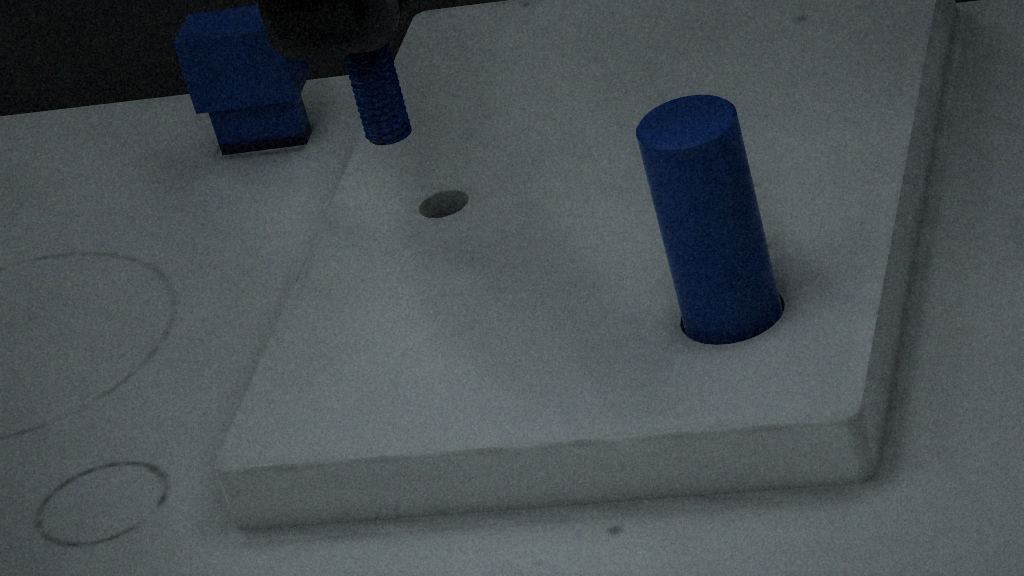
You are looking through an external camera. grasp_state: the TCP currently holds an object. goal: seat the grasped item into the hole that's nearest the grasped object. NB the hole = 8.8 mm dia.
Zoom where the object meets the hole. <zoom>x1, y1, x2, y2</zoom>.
<zoom>260, 10, 590, 340</zoom>
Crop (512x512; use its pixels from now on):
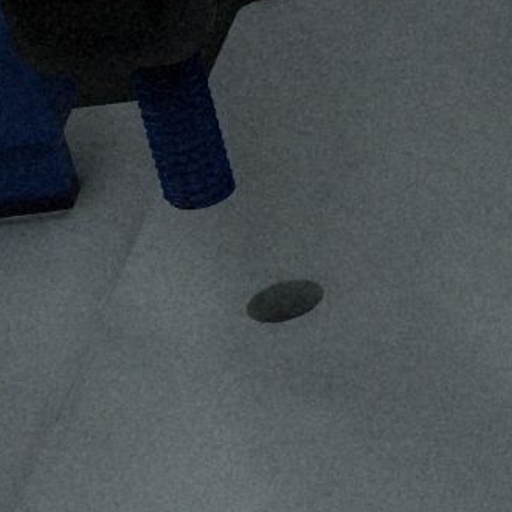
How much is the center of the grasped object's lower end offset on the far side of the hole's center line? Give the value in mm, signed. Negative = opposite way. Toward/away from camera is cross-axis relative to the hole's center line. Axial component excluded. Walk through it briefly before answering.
Bottom at (200, 192), hole at (284, 300)
Gap along the axis ≈ 18.5 mm
Pushed straight in, it lands at (242, 331)
Its miss has a component of 18.4 px to the near side
Scale that way ≈ 4.29 px/mm
Offset = 18.4 / 4.29 = 4.3 mm
=> -4.3
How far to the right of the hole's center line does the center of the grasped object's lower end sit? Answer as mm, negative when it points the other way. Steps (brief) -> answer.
Bottom at (200, 192), hole at (284, 300)
Gap along the axis ≈ 18.5 mm
Pushed straight in, it lands at (242, 331)
Its miss has a component of 49.9 px left
Scale that way ≈ 8.82 px/mm
Offset = 49.9 / 8.82 = 5.7 mm
=> -5.7
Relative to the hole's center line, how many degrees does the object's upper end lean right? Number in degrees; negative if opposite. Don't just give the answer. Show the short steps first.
Bottom at (200, 192)
10 mm back along its center line: (178, 114)
If it were straight, that would be at (177, 115)
The difference has a component of 1.0 px right
At about 9.08 px/mm, that's 1.0 / 9.08 = 0.1 mm
Its upper end leans asin(0.1 / 10) = 1° that way, so its bottom points left
=> 1
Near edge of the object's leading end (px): (205, 209)
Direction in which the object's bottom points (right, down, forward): [0.23, 0.83, 0.51]
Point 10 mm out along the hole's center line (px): (262, 225)
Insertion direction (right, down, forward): [0.24, 0.83, 0.51]
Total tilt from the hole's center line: 1°
